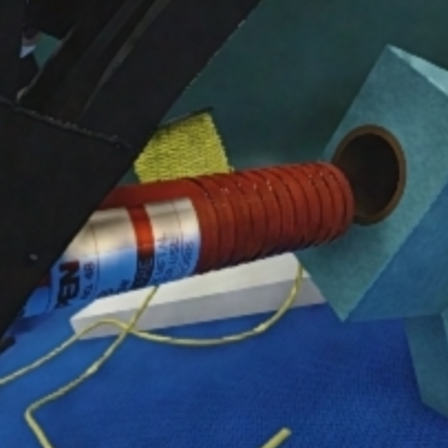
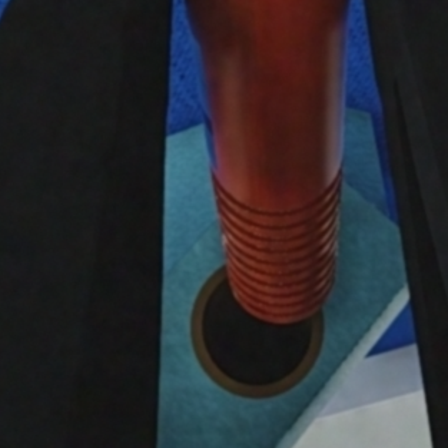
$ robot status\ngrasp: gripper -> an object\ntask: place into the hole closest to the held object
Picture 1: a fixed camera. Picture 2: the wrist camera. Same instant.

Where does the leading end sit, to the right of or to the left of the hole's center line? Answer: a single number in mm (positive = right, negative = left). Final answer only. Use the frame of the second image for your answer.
4.3
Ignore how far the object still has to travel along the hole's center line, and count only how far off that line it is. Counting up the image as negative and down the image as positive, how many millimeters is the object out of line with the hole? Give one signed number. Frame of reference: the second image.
-6.3 mm
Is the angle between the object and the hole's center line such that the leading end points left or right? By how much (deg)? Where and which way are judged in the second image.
0 degrees
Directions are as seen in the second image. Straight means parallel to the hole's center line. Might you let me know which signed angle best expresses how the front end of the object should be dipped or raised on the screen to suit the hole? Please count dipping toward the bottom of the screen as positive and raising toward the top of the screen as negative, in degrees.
-11°
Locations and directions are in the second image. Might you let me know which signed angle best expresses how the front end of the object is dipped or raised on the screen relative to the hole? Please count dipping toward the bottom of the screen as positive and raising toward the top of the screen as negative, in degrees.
+11°
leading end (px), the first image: (325, 202)
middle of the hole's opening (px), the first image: (365, 174)
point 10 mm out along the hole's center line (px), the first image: (335, 169)
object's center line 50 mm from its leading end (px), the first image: (113, 241)
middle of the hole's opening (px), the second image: (257, 324)
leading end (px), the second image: (282, 271)
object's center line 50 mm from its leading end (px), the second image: (272, 86)
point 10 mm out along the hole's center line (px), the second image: (254, 311)
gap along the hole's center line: 8.3 mm
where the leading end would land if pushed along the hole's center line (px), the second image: (283, 283)
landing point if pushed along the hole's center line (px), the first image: (350, 205)
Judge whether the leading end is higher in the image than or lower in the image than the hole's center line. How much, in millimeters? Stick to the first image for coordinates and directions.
lower, 7.0 mm
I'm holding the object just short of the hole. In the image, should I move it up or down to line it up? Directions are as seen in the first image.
up
